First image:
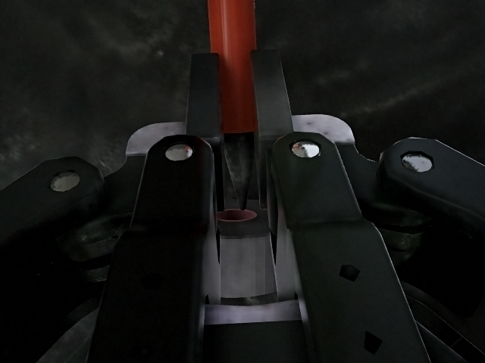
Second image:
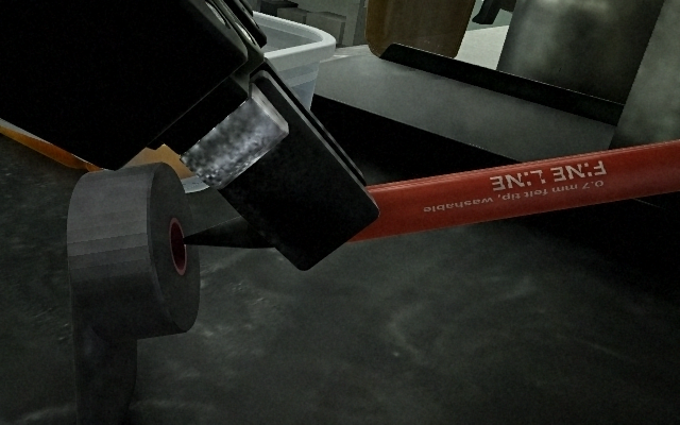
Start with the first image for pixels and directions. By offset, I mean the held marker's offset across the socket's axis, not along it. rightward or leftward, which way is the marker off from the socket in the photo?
rightward
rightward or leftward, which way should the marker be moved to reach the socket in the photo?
leftward
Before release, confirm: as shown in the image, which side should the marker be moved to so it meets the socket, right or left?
Left
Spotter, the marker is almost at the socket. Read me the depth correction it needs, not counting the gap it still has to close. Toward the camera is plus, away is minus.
-2.3 mm
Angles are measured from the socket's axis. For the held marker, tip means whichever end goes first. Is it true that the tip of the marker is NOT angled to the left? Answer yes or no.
yes
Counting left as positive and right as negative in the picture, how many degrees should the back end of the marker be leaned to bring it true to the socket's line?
-3°
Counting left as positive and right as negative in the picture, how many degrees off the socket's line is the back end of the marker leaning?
3°
